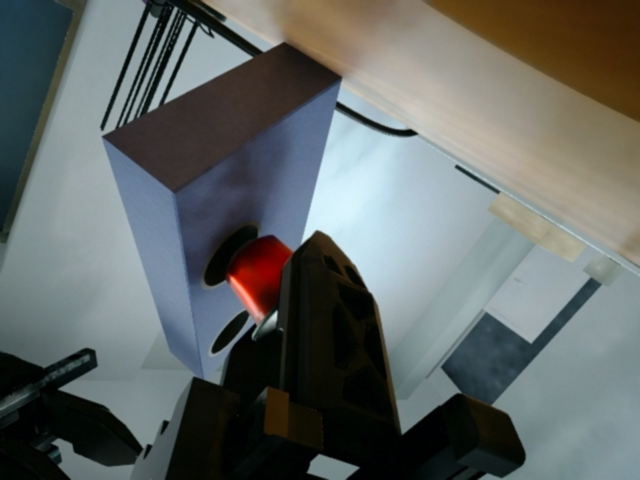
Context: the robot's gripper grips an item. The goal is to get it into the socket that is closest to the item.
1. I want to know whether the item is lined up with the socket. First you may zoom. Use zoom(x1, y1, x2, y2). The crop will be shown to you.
zoom(190, 180, 330, 320)
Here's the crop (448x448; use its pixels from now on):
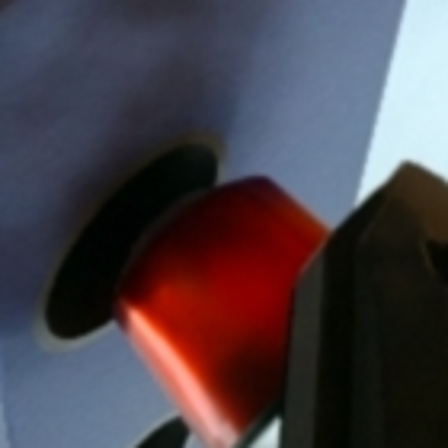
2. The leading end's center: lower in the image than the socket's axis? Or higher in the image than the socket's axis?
higher
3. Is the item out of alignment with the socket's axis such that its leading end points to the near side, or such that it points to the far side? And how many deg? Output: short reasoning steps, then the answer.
Leading end at [169, 225]
10 mm back along its center line: [228, 287]
If it were straight, that would be at [235, 277]
The difference has a component of 1.4 px to the far side
At about 2.66 px/mm, that's 1.4 / 2.66 = 0.5 mm
Its back end leans asin(0.5 / 10) = 3° that way, so its leading end points to the near side
Answer: near side, 3°
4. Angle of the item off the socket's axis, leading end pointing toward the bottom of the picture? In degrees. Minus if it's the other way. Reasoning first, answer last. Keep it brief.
Leading end at [169, 225]
10 mm back along its center line: [228, 287]
If it were straight, that would be at [235, 277]
The difference has a component of 12.4 px toward the bottom of the picture
At about 8.95 px/mm, that's 12.4 / 8.95 = 1.4 mm
Its back end leans asin(1.4 / 10) = 8° that way, so its leading end points toward the top of the picture
Answer: -8
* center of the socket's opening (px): [135, 242]
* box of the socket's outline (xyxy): [45, 143, 217, 339]
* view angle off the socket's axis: 68°
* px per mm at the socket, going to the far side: 3.3
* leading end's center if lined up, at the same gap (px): [147, 251]
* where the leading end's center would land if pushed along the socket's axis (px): [158, 216]
